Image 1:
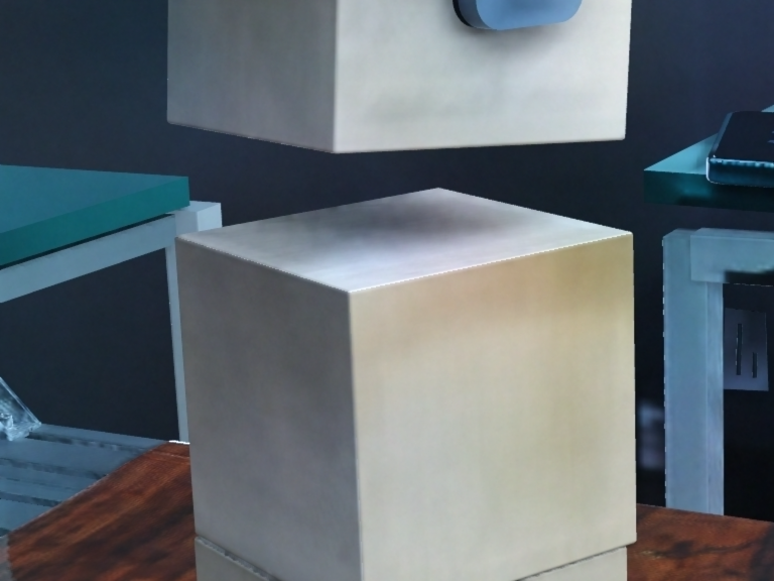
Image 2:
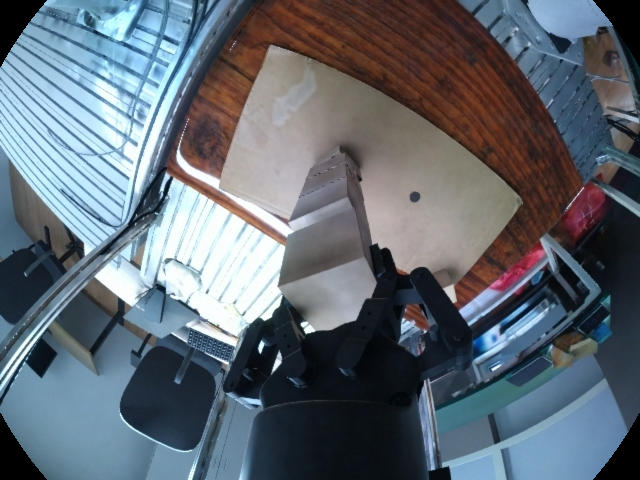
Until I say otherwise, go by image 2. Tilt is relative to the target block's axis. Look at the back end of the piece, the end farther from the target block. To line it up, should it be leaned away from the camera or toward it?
Toward it
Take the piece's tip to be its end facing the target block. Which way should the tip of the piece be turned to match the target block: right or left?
Right
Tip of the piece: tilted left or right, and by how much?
Left by 4°
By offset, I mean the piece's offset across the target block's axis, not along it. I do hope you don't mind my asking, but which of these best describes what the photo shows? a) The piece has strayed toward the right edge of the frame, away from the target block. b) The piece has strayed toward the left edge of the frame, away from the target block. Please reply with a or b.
a
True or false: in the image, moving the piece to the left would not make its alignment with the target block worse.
True
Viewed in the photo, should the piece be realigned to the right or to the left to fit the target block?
Left
